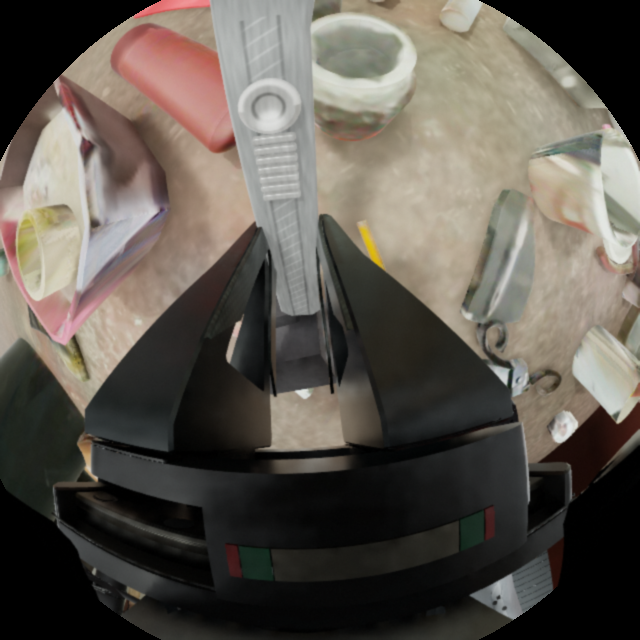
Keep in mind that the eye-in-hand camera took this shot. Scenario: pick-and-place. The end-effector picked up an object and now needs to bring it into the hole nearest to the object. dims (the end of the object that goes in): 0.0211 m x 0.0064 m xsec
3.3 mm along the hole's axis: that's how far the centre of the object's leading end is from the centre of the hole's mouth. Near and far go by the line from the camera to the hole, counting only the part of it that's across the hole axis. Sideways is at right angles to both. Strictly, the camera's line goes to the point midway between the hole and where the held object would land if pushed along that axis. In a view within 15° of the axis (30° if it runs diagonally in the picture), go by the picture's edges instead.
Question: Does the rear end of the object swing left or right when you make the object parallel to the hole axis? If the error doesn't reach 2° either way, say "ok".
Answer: Left
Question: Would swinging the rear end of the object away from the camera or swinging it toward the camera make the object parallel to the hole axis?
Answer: Away
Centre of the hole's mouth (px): [281, 321]
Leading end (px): [301, 310]
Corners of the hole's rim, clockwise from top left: [263, 320], [299, 311], [299, 322], [263, 331]
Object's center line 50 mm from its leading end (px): [291, 240]
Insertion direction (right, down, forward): [0.29, 0.56, 0.77]
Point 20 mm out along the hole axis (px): [264, 298]
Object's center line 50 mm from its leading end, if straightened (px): [259, 237]
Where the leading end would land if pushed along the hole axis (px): [304, 314]
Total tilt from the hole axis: 17°
